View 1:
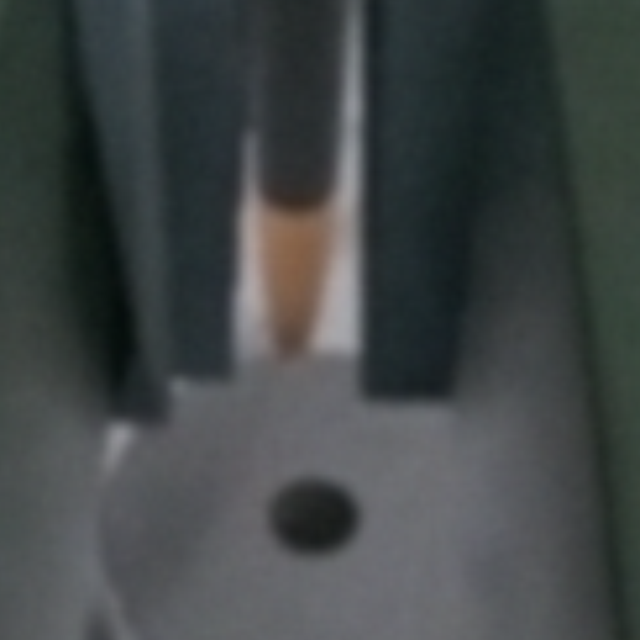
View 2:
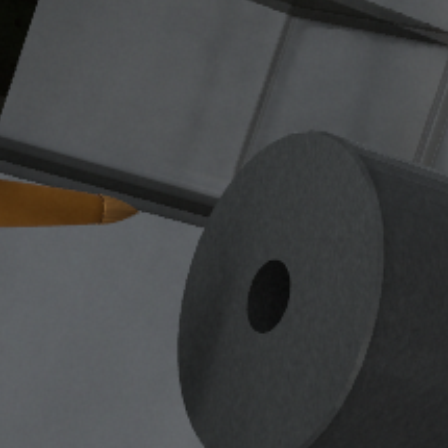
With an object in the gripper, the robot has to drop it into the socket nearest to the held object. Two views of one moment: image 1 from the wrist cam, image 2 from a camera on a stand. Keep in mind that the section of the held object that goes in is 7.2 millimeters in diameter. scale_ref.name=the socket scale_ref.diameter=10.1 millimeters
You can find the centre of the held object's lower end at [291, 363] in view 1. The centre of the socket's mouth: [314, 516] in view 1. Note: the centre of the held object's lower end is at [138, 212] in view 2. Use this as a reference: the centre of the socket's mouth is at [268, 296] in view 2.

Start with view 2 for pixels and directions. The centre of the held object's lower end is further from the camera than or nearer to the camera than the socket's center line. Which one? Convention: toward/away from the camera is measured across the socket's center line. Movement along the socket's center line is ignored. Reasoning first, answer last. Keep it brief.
View 2: leading end at [138, 212], socket at [268, 296]
View 1: leading end at [291, 363], socket at [314, 516]
Let g be the gap along the axis, d the offset away from view 2's camera, and s the offset downward in view 2
s ≈ -6.0 mm
In view 2 it looks 19.2 mm out along the axis: 0.85 g + 0.53 d + 0.01 s = 19.2
In view 1 it looks -2.8 mm across the axis (right is positive): -0.92 d - 0.39 s = -2.8
Solving: g = 19.2 mm, d = 5.6 mm
Answer: further

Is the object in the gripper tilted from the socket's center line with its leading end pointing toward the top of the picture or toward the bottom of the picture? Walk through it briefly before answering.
Leading end at [138, 212]
10 mm back along its center line: [73, 207]
If it were straight, that would be at [72, 192]
The difference has a component of 14.6 px toward the bottom of the picture
At about 7.7 px/mm, that's 14.6 / 7.7 = 1.9 mm
Its rear end leans asin(1.9 / 10) = 11° that way, so its leading end points toward the top of the picture
Answer: up

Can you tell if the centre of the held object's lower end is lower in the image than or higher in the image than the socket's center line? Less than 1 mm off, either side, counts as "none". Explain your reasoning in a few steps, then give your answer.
Leading end at [138, 212], socket at [268, 296]
Gap along the axis ≈ 19.2 mm
Pushed straight in, it lands at [258, 247]
Its miss has a component of 44.5 px toward the top of the picture
Scale that way ≈ 7.37 px/mm
Offset = 44.5 / 7.37 = 6.0 mm
Answer: higher
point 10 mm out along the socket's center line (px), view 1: [315, 472]
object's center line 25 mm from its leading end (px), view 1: [294, 263]
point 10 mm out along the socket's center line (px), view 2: [205, 278]
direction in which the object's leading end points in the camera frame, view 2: [0.88, 0.09, 0.47]
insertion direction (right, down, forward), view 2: [0.88, 0.28, 0.38]
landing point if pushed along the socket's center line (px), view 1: [290, 457]
